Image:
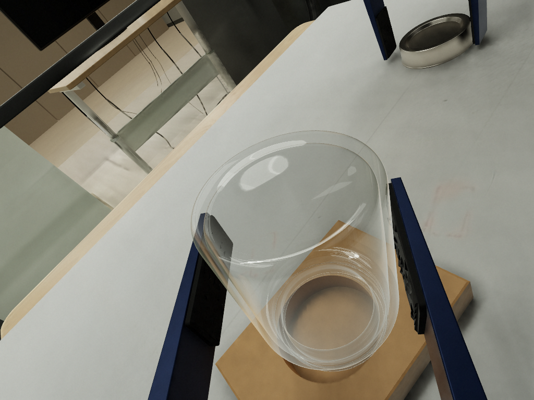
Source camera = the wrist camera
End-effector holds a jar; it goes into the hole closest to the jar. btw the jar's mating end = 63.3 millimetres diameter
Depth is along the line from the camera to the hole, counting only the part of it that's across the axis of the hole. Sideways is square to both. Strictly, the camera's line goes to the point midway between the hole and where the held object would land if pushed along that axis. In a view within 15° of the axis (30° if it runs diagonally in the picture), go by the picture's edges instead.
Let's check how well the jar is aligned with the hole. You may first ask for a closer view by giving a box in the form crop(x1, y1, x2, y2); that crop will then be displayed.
crop(160, 70, 490, 400)
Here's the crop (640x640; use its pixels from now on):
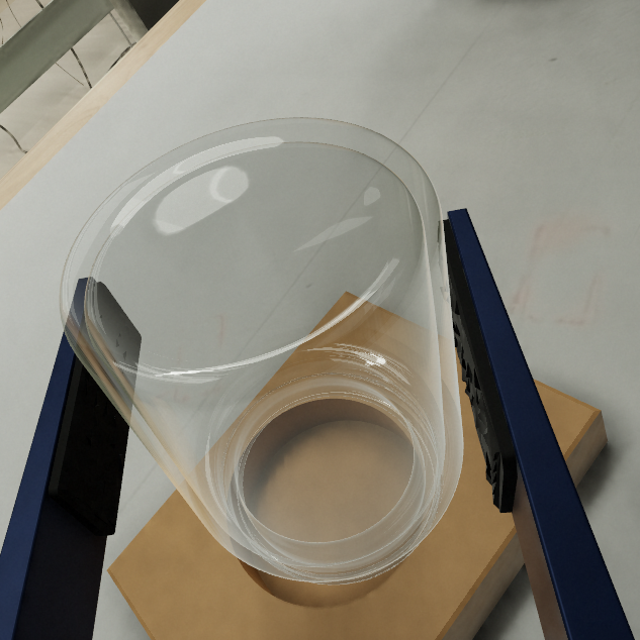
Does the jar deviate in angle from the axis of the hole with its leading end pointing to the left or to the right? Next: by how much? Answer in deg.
10 degrees left
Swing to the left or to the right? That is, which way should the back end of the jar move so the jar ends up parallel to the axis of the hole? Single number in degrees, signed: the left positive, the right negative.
10
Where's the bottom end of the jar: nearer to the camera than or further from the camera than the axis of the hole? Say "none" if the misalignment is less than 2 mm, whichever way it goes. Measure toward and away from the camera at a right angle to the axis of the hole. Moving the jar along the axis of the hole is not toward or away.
nearer
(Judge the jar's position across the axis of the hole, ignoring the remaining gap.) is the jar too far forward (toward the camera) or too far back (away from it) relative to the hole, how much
too far forward, 6.6 mm
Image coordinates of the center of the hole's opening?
[318, 491]
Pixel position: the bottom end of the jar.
[330, 476]
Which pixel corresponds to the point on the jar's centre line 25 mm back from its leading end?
[314, 432]
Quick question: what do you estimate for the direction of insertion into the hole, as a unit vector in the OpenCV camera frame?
[0.48, 0.64, 0.60]
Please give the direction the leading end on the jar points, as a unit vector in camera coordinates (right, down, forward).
[0.31, 0.70, 0.64]
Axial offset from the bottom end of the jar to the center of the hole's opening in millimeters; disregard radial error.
12.4 mm
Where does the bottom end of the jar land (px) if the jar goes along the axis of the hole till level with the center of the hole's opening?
[345, 493]
